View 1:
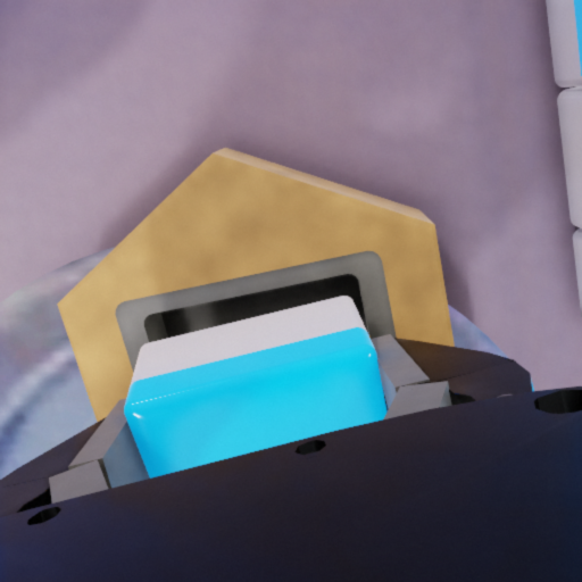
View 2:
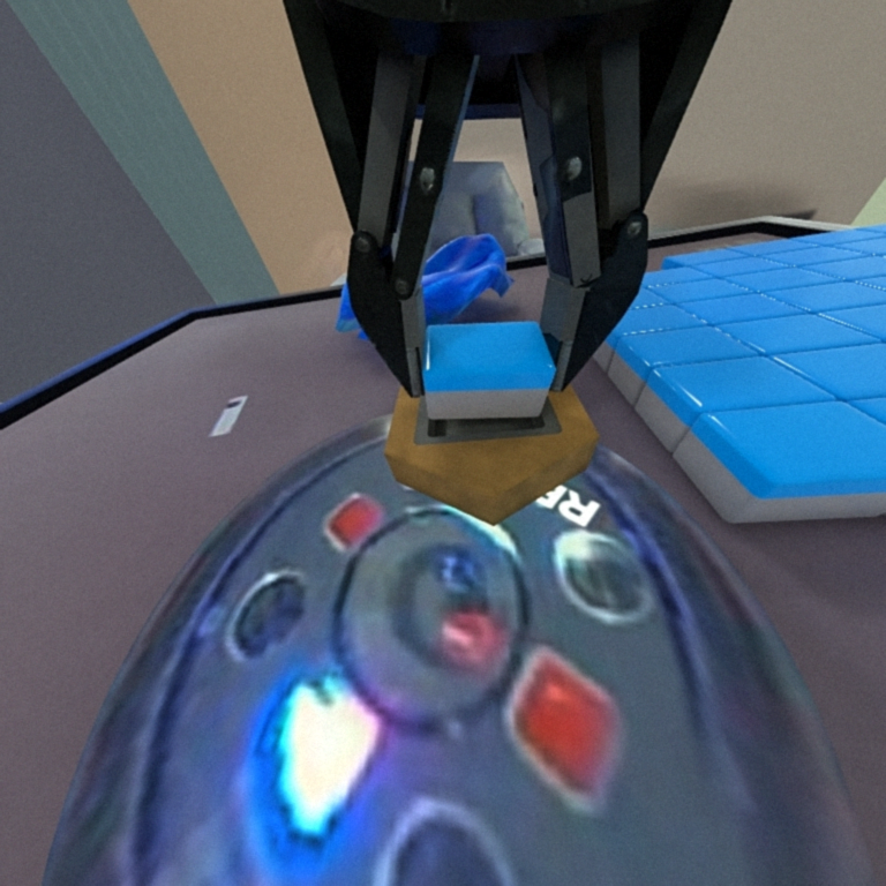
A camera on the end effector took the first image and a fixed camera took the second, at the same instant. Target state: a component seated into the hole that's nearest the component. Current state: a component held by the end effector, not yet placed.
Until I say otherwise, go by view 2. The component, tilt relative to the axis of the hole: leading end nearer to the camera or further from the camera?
Further

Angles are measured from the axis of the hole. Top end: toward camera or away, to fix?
away

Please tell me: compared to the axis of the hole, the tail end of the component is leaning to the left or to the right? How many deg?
Right, 6°

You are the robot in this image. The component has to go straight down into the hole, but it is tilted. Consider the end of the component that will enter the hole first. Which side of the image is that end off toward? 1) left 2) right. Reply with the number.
1

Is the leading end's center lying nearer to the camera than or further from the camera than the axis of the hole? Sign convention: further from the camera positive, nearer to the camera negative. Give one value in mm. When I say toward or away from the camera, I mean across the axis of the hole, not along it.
0

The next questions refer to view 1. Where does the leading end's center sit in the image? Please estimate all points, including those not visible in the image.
[262, 382]

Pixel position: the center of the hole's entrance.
[266, 368]

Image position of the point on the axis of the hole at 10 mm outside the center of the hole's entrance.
[263, 384]

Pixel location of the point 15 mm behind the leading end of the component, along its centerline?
[266, 417]

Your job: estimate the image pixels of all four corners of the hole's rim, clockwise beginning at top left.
[141, 316], [357, 271], [386, 418], [183, 455]

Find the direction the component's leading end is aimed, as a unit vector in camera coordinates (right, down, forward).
[-0.09, -0.39, 0.92]

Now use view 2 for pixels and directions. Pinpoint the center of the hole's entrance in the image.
[481, 406]

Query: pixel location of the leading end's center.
[480, 392]

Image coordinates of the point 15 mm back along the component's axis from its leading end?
[483, 367]

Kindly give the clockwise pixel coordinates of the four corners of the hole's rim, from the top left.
[431, 389], [528, 379], [546, 427], [426, 437]

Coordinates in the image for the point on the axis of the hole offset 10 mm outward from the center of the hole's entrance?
[481, 390]

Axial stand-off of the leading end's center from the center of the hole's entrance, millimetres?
9 mm

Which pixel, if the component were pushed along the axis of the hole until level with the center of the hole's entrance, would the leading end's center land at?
[481, 406]

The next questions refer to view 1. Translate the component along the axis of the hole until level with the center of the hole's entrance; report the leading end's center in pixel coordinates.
[265, 368]

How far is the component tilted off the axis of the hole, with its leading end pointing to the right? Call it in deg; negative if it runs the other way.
-8
